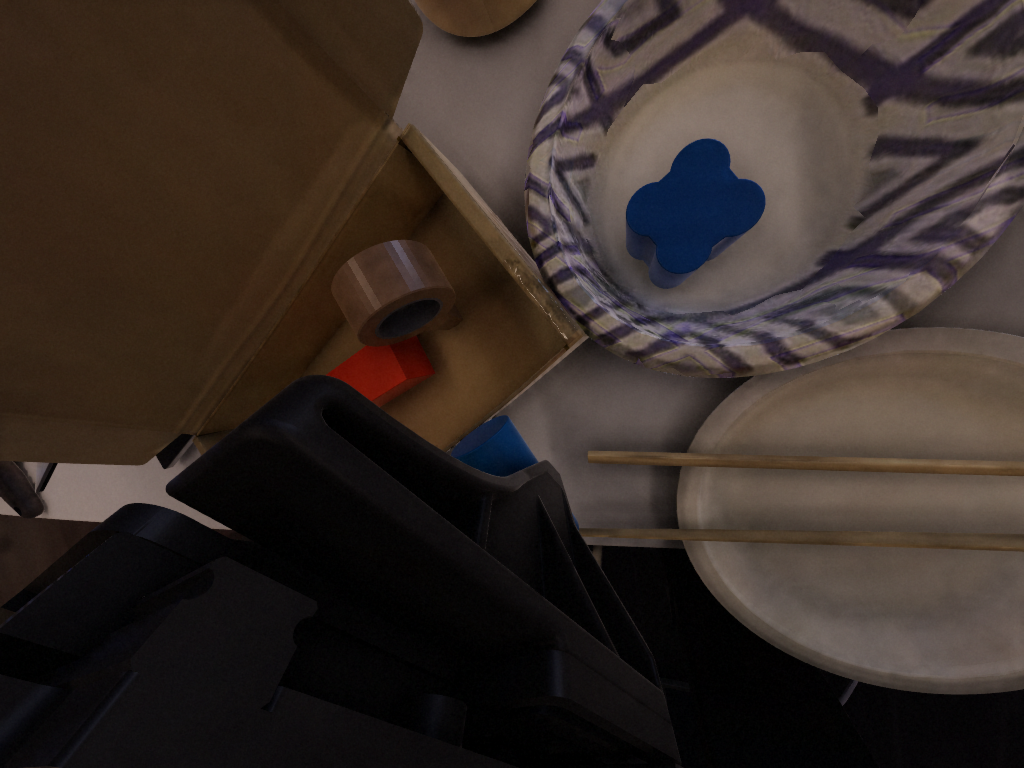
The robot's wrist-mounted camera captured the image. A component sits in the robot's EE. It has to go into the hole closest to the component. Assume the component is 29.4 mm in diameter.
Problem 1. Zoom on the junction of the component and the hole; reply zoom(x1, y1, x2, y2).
zoom(320, 280, 610, 570)
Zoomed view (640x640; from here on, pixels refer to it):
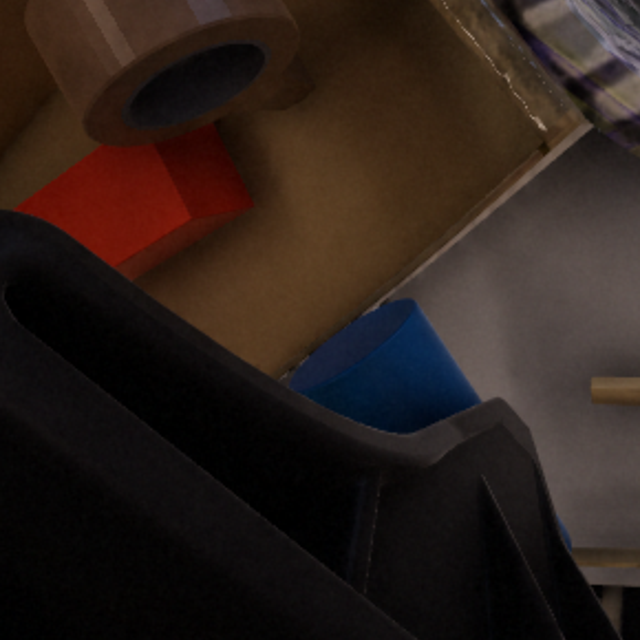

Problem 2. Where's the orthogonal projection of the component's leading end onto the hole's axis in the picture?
(348, 341)

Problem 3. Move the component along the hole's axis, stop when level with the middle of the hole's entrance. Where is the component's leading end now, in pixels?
(193, 70)

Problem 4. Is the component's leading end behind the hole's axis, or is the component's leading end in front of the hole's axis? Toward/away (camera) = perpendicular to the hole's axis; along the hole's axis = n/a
in front

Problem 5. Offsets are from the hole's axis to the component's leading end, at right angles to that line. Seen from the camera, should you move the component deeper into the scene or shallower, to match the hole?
Deeper

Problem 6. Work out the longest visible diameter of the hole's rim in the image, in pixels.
148 px

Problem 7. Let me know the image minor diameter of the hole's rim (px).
56 px

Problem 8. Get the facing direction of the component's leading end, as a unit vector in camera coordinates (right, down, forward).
[-0.54, -0.83, -0.16]

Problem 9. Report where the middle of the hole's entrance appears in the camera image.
(199, 86)

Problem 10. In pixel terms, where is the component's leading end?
(351, 342)

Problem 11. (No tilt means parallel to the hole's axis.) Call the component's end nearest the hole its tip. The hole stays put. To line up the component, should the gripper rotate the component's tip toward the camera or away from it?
Rotate the tip 11° away from the camera.

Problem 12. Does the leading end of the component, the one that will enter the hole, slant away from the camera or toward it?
toward

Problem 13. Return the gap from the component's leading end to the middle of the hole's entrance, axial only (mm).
61 mm

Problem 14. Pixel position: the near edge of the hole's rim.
(183, 59)

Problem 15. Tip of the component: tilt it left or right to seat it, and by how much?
Right by 4°

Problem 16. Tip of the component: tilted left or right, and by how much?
Left by 4°
